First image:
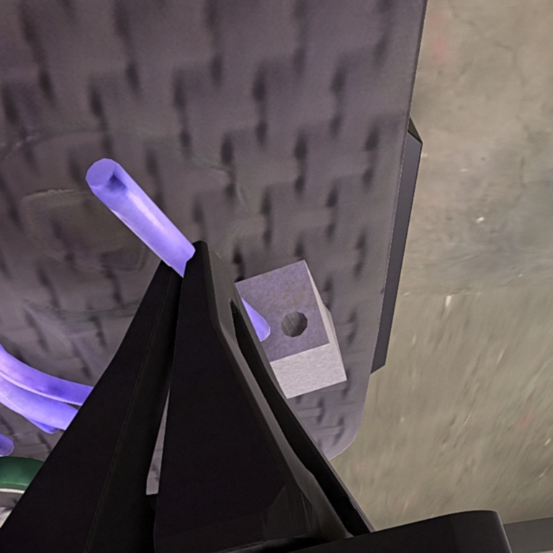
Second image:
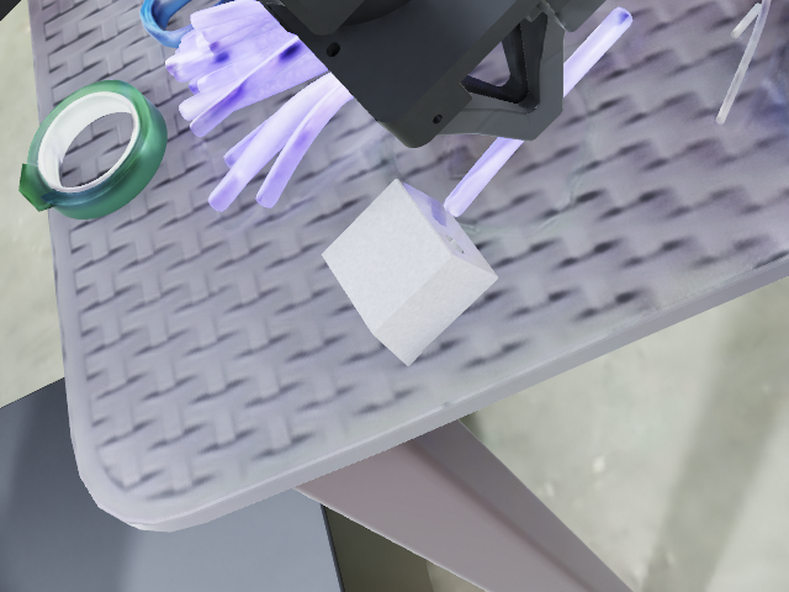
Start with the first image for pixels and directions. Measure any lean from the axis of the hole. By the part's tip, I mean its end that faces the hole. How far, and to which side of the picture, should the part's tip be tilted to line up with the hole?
6° to the left
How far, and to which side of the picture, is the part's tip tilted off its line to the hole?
6° to the right
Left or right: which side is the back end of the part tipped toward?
Left
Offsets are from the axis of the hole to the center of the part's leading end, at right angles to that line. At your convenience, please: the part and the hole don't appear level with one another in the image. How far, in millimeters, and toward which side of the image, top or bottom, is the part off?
Toward the bottom, 3.7 mm
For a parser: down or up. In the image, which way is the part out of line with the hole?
down
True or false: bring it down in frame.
False
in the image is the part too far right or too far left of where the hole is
too far left
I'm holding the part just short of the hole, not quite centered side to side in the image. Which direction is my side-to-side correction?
Rightward.
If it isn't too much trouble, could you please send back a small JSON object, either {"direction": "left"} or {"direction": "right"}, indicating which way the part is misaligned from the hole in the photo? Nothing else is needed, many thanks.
{"direction": "left"}
